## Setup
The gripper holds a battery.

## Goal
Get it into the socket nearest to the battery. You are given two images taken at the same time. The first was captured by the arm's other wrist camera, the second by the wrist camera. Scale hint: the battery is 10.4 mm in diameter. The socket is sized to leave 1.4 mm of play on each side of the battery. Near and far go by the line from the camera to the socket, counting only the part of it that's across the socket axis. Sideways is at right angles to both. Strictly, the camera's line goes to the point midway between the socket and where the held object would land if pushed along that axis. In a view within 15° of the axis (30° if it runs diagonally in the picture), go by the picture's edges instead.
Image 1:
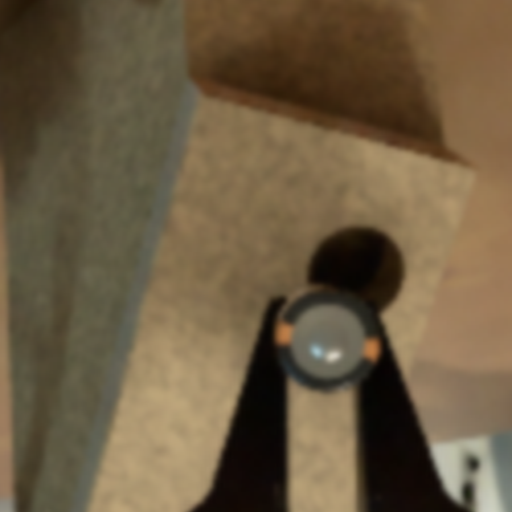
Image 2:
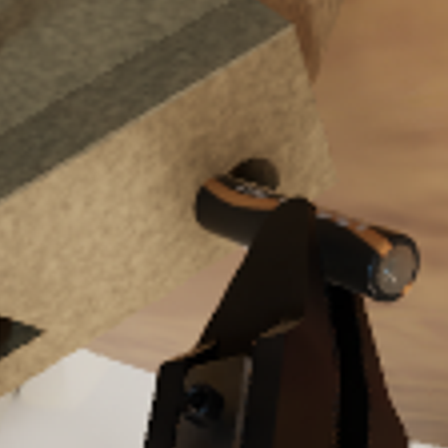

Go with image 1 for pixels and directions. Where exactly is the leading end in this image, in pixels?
(314, 324)
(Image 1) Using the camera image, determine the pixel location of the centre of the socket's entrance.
(356, 274)
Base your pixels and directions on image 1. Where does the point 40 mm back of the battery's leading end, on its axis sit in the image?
(326, 339)
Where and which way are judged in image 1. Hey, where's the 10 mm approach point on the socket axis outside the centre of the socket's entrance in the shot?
(373, 294)
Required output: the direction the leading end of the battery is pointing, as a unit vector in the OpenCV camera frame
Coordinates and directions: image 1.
[-0.01, -0.06, 1.00]
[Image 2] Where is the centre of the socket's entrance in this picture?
(247, 189)
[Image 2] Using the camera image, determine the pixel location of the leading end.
(215, 202)
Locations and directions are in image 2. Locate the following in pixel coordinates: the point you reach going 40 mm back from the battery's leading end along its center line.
(379, 263)
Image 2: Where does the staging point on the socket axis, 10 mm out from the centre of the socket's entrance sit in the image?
(278, 218)
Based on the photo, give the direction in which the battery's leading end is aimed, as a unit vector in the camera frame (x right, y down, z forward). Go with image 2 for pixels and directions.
[-0.58, -0.14, 0.80]
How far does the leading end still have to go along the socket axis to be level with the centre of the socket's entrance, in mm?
2.9 mm
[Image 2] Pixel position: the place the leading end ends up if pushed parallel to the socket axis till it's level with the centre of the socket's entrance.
(207, 194)
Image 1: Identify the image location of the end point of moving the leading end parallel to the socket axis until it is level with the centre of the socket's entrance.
(310, 318)
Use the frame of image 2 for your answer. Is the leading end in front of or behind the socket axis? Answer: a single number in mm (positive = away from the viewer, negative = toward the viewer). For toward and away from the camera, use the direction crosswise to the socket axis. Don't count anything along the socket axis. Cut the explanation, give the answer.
-6.3
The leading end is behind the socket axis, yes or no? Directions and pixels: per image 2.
no
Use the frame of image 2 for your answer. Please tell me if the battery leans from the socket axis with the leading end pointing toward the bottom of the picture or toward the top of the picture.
down
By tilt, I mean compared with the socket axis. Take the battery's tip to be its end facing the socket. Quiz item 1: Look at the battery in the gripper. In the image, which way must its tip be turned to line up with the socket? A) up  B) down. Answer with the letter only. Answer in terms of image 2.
A
